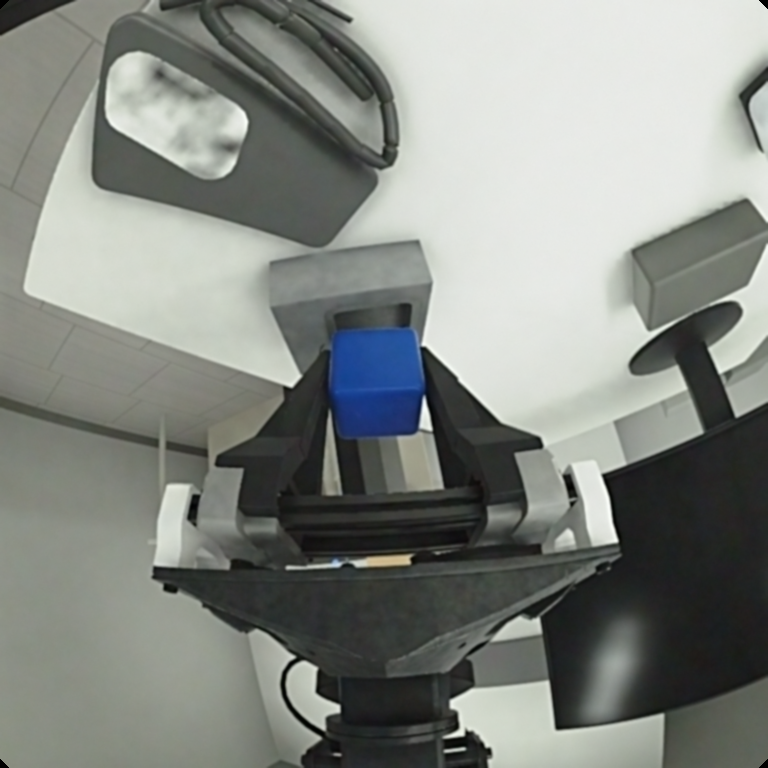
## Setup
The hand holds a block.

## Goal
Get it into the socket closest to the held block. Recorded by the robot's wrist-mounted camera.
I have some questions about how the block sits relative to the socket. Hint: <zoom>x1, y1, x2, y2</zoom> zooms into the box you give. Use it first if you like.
<zoom>250, 230, 480, 460</zoom>
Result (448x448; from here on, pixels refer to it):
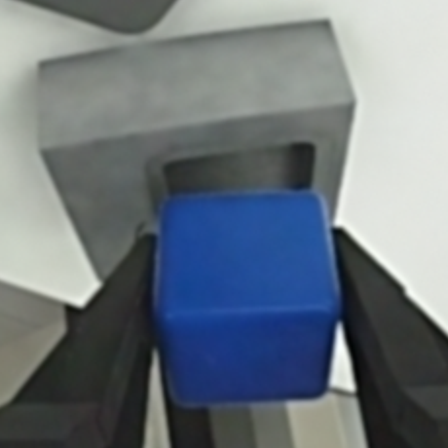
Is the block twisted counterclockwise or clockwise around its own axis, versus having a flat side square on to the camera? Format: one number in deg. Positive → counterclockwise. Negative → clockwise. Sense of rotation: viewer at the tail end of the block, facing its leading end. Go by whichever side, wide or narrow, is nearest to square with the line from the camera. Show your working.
Across its leading end, its midline runs from (170, 245) to (315, 239)
Square to the camera, that would run from (170, 246) to (315, 238)
So it's rolled about 1° clockwise
Answer: -1
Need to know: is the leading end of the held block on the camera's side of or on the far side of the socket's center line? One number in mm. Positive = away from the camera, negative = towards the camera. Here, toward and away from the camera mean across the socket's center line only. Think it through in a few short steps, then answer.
Leading end at (243, 242), socket at (240, 193)
Gap along the axis ≈ 18.1 mm
Pushed straight in, it lands at (232, 185)
Its miss has a component of 8.6 px towards the camera
Scale that way ≈ 1.9 px/mm
Offset = 8.6 / 1.9 = 4.5 mm
Answer: -4.5
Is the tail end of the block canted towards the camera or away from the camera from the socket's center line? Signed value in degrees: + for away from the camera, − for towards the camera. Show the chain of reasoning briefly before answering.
If it were straight, the block would be seen about 62° from end-on
It's seen about 47° from end-on
Its tail end leans 62 - 47 = 15° towards the camera, so its leading end points away from the camera
Answer: -15
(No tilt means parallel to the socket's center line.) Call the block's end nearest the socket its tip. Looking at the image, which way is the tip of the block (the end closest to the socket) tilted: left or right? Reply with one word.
right
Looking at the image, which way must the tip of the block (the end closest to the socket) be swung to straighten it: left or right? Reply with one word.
left
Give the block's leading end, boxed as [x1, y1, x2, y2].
[163, 185, 319, 291]
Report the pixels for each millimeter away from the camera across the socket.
1.9
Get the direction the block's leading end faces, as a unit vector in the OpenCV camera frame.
[-0.05, -0.78, 0.63]
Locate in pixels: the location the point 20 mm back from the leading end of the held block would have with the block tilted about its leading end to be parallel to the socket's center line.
(256, 310)
